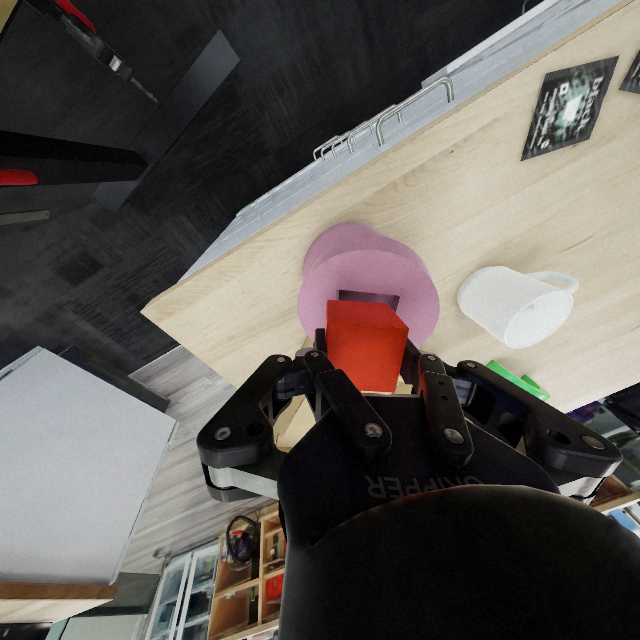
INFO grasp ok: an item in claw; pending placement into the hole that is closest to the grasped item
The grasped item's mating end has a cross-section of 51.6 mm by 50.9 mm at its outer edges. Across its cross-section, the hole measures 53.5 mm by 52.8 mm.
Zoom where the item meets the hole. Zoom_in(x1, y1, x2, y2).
zoom_in(270, 260, 440, 430)
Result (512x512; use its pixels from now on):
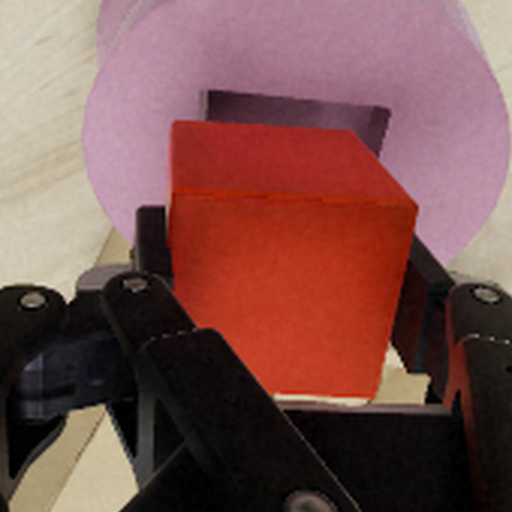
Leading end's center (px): (252, 206)
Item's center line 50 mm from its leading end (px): (277, 298)
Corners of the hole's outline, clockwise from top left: (198, 87), (392, 108), (354, 246), (190, 224)
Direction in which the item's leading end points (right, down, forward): [0.03, -0.37, 0.93]
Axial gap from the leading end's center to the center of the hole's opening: 14.7 mm
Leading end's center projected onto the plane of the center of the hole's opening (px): (255, 176)
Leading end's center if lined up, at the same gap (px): (279, 203)
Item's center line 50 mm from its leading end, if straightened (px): (235, 345)
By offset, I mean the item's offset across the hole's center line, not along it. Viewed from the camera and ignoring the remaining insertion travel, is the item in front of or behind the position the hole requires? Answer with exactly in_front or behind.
behind
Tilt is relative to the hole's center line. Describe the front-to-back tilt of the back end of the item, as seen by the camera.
Leaning toward the camera
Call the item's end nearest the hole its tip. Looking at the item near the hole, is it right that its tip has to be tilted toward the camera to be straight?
Yes
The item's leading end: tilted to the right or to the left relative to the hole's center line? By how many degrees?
Left, 9.5 degrees
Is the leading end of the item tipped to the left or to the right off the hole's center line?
Left
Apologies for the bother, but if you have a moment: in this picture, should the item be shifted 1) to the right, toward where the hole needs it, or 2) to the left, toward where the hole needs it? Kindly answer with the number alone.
1
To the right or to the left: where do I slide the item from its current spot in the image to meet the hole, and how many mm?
To the right, 7.5 mm
